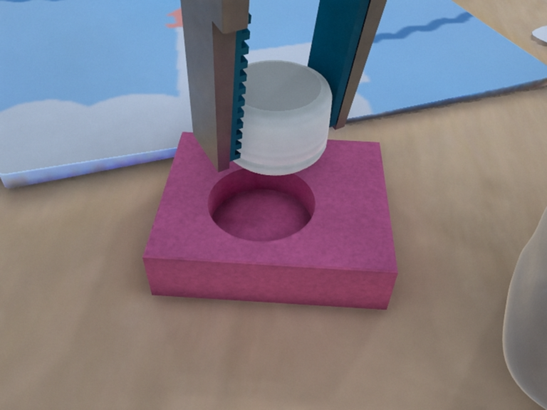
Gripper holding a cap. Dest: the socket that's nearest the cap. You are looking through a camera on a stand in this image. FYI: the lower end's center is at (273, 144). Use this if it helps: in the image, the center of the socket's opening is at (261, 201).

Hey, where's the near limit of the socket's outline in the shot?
(260, 241)
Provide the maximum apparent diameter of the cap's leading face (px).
100 px
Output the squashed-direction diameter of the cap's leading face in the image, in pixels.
63 px
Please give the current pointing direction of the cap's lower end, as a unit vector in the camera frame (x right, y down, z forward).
[-0.02, 0.70, 0.71]
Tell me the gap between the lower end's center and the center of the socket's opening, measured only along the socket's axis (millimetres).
16 mm
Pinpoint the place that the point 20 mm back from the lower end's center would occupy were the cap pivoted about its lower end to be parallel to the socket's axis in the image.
(275, 89)
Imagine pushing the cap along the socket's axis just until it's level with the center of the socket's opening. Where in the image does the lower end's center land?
(272, 183)
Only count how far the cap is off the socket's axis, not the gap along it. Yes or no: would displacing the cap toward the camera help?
Yes
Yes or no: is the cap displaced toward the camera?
No
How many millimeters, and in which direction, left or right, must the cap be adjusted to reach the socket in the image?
4 mm, left
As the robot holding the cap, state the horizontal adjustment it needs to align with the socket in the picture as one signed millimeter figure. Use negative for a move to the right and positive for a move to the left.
+4 mm
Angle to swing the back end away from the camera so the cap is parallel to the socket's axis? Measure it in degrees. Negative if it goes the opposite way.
0.6
